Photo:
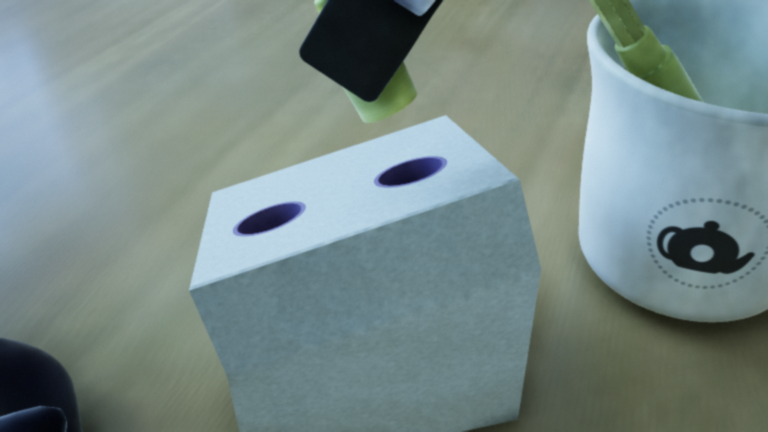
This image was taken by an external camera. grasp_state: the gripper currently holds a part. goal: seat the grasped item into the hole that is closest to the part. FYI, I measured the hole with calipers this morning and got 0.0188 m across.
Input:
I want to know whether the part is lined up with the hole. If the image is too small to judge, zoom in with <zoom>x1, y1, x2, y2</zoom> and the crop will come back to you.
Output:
<zoom>320, 80, 500, 260</zoom>
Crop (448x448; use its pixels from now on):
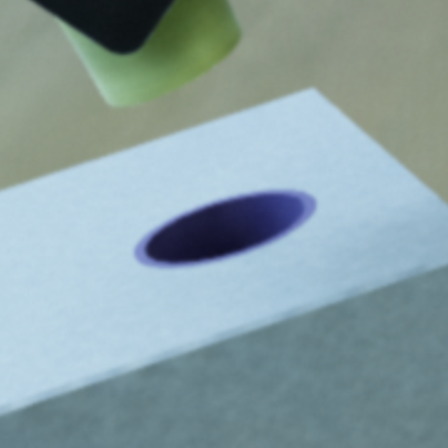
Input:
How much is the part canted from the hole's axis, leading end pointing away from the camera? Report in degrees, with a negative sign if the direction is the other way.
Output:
4
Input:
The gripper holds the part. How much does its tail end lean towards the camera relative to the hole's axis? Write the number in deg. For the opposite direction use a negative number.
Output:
4
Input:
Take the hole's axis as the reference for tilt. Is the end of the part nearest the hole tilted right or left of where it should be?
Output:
right
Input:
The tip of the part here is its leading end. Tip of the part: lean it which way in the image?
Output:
Left
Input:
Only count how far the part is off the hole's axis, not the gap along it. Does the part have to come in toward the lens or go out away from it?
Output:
out
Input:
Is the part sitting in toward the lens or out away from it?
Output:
in
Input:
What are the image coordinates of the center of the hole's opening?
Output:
x=224, y=227
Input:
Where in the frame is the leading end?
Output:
x=174, y=65
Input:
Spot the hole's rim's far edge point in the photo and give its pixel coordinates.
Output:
x=217, y=203
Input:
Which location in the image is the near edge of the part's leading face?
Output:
x=181, y=87
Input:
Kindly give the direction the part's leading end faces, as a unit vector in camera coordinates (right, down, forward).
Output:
[0.45, 0.80, 0.40]
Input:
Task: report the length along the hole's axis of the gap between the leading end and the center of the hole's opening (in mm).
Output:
22 mm
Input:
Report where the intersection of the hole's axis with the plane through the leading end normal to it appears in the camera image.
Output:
x=169, y=42
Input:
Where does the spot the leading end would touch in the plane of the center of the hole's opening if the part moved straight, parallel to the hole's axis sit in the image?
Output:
x=232, y=260
